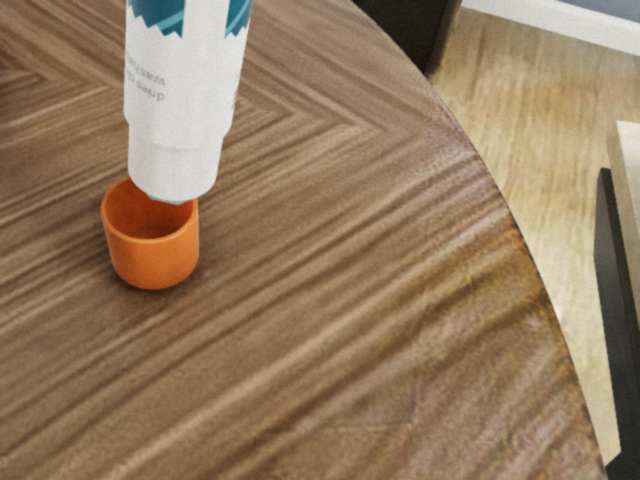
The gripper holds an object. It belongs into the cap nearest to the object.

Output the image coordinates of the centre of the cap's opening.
(149, 205)

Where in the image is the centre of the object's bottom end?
(171, 179)

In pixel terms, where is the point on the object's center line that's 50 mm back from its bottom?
(188, 17)

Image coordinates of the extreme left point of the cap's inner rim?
(104, 209)

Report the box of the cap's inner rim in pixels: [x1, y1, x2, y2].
[105, 174, 193, 239]

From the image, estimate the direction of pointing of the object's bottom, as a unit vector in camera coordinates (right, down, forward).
[-0.23, 0.64, 0.73]

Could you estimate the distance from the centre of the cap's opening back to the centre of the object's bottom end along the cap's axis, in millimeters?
8 mm

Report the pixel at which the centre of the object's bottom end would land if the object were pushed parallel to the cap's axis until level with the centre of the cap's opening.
(173, 198)

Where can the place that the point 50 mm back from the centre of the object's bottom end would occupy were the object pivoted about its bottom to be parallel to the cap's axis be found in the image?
(158, 20)

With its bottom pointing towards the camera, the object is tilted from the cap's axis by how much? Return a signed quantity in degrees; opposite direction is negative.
2

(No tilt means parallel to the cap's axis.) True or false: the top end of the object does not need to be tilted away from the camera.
True

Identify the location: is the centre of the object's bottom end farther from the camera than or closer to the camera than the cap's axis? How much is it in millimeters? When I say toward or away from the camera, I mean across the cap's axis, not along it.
Farther, 2 mm

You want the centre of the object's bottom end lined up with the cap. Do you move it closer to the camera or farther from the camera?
Closer

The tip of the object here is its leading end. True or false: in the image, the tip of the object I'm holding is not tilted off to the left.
False

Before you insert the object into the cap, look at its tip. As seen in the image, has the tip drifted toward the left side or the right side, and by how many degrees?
The left side, 7 degrees

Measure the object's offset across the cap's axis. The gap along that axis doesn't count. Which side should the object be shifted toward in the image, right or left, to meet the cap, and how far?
Left, 7 mm

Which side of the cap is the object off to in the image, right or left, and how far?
Right, 7 mm
